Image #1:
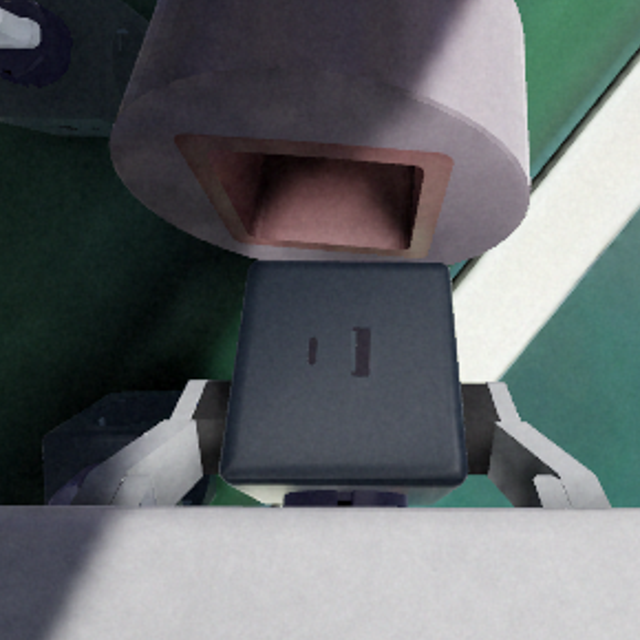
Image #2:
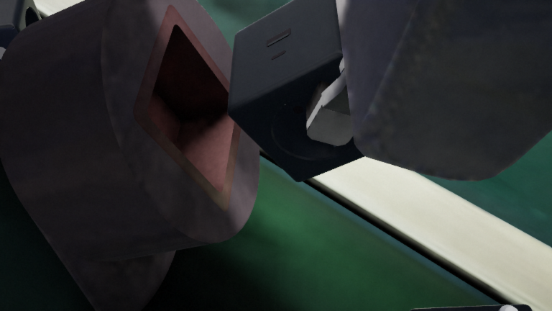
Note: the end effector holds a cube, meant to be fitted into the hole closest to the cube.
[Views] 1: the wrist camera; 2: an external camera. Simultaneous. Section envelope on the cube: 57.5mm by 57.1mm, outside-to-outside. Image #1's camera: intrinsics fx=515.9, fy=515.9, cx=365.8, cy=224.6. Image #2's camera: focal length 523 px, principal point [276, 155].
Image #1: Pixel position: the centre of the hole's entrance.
[322, 207]

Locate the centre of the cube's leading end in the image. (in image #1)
[351, 297]

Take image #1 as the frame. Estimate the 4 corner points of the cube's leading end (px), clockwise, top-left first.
[252, 255], [446, 257], [425, 329], [278, 327]

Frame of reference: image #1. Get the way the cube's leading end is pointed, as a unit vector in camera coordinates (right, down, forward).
[0.01, -0.84, 0.54]

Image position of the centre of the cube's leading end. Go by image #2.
[263, 109]

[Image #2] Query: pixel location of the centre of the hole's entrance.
[198, 108]

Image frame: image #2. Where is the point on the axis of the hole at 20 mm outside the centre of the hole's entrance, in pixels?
[236, 96]

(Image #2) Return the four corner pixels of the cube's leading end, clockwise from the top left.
[232, 36], [292, 105], [294, 184], [223, 115]

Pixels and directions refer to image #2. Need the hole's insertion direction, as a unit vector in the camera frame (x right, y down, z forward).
[-0.90, 0.22, 0.38]

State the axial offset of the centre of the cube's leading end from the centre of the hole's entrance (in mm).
21.3

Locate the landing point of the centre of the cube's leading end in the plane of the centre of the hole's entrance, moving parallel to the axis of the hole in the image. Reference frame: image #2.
[224, 120]

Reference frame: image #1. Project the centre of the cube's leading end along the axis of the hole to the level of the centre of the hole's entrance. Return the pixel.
[357, 237]

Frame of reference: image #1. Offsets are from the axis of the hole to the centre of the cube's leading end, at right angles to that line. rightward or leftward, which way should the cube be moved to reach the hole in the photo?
leftward

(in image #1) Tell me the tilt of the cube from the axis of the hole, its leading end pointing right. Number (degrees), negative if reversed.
-4

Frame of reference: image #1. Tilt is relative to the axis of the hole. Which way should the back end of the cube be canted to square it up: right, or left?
It should be canted left.

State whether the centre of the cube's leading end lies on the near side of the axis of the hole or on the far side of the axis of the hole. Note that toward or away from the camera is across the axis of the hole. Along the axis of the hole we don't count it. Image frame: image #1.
Far side

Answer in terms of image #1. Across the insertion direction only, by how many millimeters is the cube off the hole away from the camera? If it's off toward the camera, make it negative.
+19.9 mm

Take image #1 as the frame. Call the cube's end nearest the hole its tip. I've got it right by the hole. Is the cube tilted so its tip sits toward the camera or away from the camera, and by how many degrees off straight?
Tip away from the camera, 8°

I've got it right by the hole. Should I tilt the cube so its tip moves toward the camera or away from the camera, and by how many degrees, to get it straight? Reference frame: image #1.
Tip toward the camera, 8°

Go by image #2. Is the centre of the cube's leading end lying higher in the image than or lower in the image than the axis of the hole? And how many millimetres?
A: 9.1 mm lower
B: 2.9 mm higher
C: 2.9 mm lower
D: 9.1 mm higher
A
